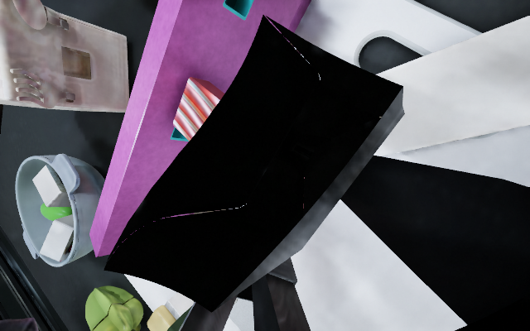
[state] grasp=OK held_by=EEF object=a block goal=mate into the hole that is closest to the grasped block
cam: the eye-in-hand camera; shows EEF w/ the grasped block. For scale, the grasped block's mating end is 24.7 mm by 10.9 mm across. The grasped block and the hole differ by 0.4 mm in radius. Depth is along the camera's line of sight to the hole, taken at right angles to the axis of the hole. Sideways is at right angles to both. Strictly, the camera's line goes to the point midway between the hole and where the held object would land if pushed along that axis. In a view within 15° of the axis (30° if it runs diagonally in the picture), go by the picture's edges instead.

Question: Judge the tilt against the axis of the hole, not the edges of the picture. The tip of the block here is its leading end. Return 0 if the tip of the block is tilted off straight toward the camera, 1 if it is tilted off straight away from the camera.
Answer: 0

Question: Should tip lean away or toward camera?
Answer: away

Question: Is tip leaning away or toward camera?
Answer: toward

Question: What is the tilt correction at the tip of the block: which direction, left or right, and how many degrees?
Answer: Right, 5°

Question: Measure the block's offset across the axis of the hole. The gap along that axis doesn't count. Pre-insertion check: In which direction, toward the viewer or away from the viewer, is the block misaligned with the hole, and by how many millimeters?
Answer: Toward the viewer, 9.1 mm
